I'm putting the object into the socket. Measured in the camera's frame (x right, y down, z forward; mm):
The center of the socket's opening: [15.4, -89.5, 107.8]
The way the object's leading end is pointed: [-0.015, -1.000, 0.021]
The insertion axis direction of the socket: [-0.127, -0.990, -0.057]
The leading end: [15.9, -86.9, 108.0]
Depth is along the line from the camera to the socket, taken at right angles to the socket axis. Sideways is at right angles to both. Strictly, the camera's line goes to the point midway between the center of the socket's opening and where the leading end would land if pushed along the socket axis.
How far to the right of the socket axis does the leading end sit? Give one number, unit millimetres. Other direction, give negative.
0
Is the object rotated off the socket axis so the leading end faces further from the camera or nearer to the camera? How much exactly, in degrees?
further, 6 deg
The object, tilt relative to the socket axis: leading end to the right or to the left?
right
